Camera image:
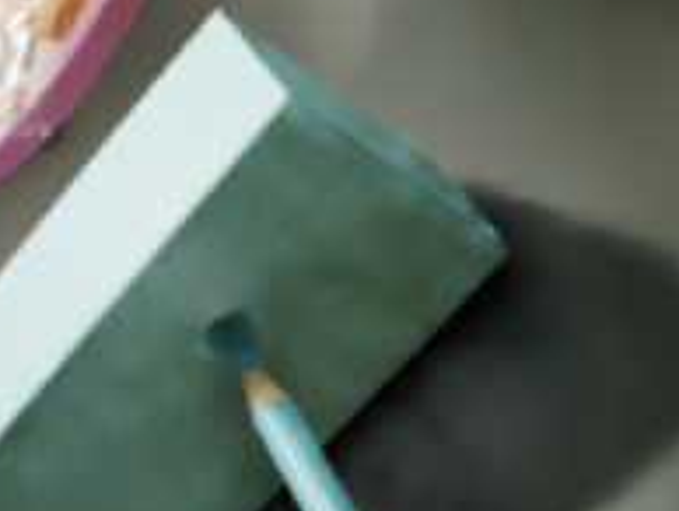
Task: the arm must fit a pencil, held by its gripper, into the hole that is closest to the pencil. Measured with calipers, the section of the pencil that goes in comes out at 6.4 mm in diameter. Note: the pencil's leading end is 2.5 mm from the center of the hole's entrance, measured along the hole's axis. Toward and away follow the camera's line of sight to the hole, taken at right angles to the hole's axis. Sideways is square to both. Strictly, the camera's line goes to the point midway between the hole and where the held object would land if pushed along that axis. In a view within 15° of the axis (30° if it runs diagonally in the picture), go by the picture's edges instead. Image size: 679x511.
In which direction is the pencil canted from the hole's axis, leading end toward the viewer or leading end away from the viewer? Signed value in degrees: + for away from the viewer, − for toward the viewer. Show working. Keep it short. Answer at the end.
If it were straight, the pencil would be seen about 49° from end-on
It's seen about 49° from end-on
Its rear end leans 49 - 49 = 0°
Answer: 0
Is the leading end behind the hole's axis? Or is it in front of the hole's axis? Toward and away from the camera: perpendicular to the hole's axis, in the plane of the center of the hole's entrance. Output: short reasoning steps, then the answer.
Leading end at [240, 355], hole at [230, 336]
Gap along the axis ≈ 2.5 mm
Pushed straight in, it lands at [235, 345]
Its miss has a component of 10.8 px away from the viewer
Scale that way ≈ 3.85 px/mm
Offset = 10.8 / 3.85 = 2.8 mm
Answer: behind
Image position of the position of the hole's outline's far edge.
[240, 354]
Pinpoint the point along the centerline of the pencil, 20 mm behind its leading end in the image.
[286, 436]
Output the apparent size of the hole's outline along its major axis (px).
64 px
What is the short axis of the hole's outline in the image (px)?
43 px
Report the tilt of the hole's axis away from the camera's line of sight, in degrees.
48°
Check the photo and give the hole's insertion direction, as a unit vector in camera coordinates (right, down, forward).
[-0.37, -0.58, 0.73]
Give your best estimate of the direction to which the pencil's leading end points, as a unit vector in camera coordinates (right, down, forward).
[-0.37, -0.58, 0.73]
